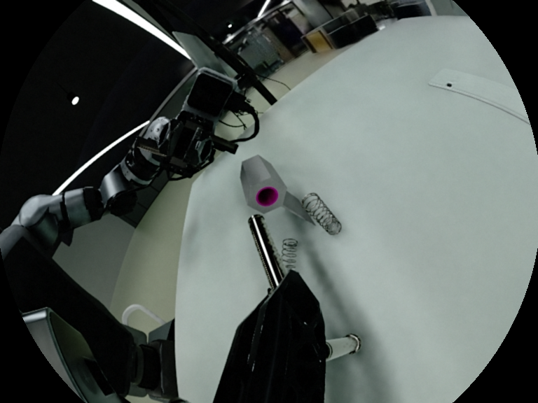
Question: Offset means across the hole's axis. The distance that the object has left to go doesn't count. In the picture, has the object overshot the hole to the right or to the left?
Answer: It has overshot to the left.
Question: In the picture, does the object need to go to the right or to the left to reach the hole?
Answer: It needs to go to the right.
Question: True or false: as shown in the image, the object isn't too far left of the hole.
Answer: False
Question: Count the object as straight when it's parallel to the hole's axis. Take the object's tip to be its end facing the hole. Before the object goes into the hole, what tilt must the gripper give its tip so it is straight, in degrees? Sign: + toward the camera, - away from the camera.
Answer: -7.9°
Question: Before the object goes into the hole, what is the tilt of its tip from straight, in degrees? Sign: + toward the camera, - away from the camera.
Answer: +7.9°
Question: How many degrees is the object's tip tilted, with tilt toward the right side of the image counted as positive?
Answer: -2.0°
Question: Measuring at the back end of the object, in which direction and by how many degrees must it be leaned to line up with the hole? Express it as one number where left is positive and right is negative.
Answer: +2.0°
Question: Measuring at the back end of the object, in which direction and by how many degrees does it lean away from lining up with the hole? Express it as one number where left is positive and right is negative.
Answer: -2.0°
